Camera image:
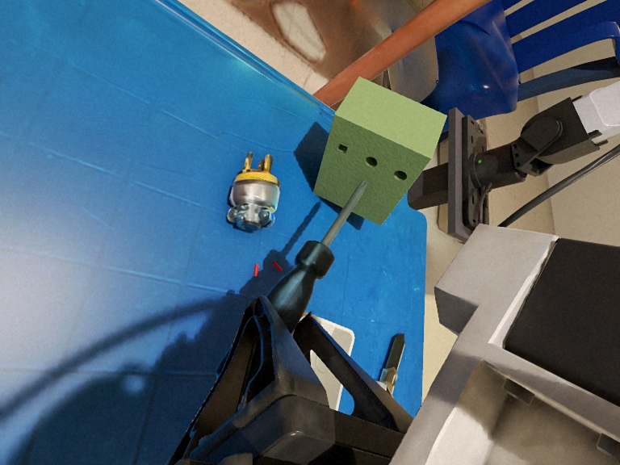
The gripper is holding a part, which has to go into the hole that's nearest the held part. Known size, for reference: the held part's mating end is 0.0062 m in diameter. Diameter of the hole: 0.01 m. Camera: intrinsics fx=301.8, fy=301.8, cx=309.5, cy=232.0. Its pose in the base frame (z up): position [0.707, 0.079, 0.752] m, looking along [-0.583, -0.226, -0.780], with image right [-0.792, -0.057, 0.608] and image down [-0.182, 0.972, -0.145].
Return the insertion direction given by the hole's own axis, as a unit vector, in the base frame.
[-0.47, -0.88, 0.00]

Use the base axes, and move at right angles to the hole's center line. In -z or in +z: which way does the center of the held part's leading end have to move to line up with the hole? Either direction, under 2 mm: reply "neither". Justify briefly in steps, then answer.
Move right ≈ -3.0 mm, along [-0.74, 0.40, 0.55]
Move away from the camera ≈ -2.3 mm, along [-0.48, 0.26, -0.84]
z: -3.0 × 0.55 + -2.3 × -0.84 = 0.3 mm
=> neither

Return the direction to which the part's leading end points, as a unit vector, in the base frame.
[-0.55, -0.84, 0.04]

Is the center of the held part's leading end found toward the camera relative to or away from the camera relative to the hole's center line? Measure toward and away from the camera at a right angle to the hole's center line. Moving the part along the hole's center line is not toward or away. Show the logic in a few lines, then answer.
Leading end at [366, 180], hole at [371, 162]
Gap along the axis ≈ 16.4 mm
Pushed straight in, it lands at [373, 165]
Its miss has a component of 2.2 px away from the camera
Scale that way ≈ 0.97 px/mm
Offset = 2.2 / 0.97 = 2.3 mm
=> away

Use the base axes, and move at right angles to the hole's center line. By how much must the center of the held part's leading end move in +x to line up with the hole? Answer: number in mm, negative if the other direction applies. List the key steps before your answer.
Move right ≈ -3.0 mm, along [-0.74, 0.40, 0.55]
Move away from the camera ≈ -2.3 mm, along [-0.48, 0.26, -0.84]
x: -3.0 × -0.74 + -2.3 × -0.48 = 3.3 mm
=> 3.3

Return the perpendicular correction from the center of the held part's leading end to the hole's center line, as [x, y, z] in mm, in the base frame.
[3.3, -1.8, 0.3]

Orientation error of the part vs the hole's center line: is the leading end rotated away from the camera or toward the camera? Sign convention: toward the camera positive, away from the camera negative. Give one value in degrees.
-1
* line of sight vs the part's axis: 48 deg
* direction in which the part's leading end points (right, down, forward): [0.50, -0.72, 0.48]
